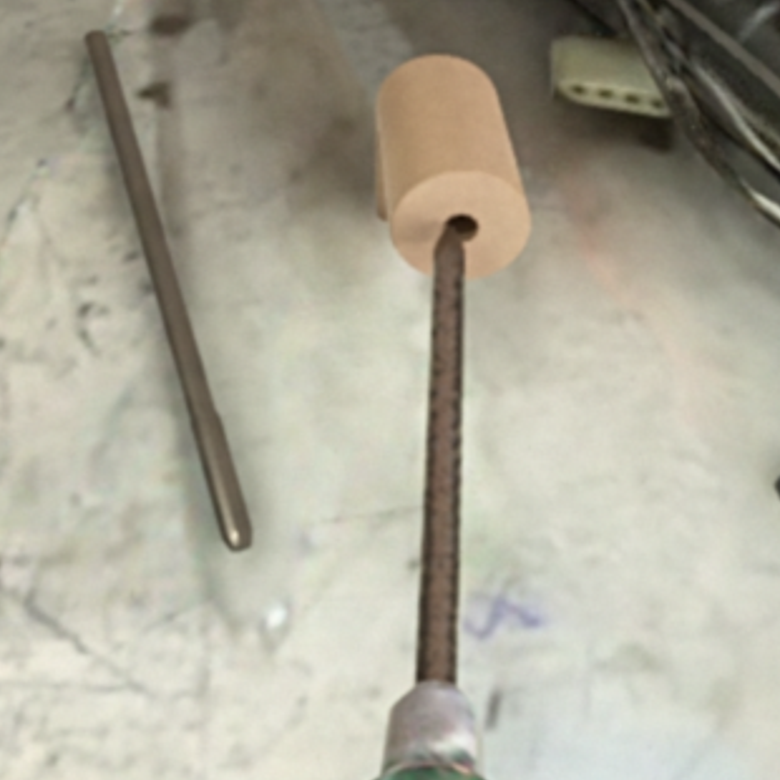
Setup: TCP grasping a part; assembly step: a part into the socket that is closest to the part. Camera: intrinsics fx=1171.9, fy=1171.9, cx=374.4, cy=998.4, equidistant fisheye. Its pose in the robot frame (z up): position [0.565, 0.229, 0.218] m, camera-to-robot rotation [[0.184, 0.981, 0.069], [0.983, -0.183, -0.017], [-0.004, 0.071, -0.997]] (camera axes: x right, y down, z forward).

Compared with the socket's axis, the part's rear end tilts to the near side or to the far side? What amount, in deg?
0°
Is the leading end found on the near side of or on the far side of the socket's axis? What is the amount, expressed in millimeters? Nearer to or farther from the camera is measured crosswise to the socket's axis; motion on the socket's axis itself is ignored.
near side, 0.7 mm
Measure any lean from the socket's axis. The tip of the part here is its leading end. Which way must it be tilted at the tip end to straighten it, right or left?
left
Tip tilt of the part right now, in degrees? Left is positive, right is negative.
-6°
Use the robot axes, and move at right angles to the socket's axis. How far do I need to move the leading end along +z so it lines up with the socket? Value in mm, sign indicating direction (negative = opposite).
-0.4
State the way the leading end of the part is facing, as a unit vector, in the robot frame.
[-0.90, 0.22, -0.38]
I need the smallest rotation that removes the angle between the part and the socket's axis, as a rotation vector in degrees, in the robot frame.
[-2, -1, 5]
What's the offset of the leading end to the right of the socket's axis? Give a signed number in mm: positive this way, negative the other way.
-1.7
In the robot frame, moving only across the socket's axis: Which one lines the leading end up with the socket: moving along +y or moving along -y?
+y
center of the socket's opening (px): [460, 228]
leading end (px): [449, 229]
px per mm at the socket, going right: 6.4
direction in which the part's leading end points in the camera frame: [0.05, -0.95, 0.31]
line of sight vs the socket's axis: 34°
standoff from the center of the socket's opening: 0.9 mm
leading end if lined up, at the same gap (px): [461, 231]
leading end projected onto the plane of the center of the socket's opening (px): [449, 226]
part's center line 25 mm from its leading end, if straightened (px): [465, 322]
